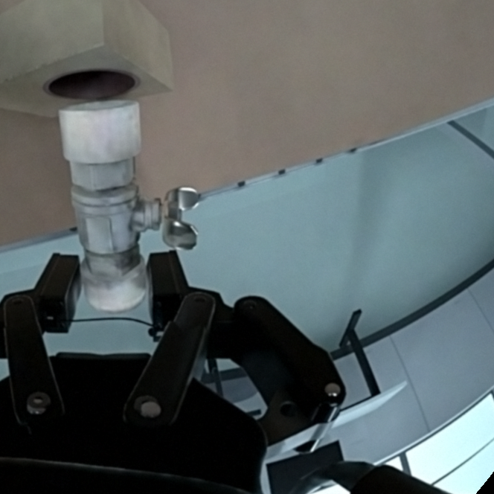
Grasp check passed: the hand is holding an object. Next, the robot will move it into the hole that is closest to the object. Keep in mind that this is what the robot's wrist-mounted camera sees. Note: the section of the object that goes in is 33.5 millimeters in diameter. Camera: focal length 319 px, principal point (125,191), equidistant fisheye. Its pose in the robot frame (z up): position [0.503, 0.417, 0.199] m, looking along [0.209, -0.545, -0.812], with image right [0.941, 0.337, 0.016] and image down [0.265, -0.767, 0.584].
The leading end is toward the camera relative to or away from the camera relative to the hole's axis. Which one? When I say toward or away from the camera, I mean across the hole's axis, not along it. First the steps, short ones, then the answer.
Leading end at (98,104), hole at (91,86)
Gap along the axis ≈ 7.2 mm
Pushed straight in, it lands at (97,88)
Its miss has a component of 2.7 px away from the camera
Scale that way ≈ 0.73 px/mm
Offset = 2.7 / 0.73 = 3.7 mm
Answer: Away
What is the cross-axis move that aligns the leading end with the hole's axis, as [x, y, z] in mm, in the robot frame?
[-2.6, 1.3, 3.2]
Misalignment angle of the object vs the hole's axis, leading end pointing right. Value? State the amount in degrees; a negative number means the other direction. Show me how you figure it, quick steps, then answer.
Leading end at (98,104)
50 mm back along its center line: (107,212)
If it were straight, that would be at (106,224)
The difference has a component of 2.2 px right
At about 2.27 px/mm, that's 2.2 / 2.27 = 1.0 mm
Its rear end leans asin(1.0 / 50) = 1° that way, so its leading end points left
Answer: -1
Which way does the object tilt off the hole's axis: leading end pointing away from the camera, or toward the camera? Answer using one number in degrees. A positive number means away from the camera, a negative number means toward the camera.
-22
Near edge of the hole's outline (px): (90,70)
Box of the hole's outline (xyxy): [48, 70, 135, 98]
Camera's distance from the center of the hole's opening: 13.4 cm
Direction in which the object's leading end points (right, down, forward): [-0.06, -0.92, -0.39]
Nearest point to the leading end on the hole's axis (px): (92,102)
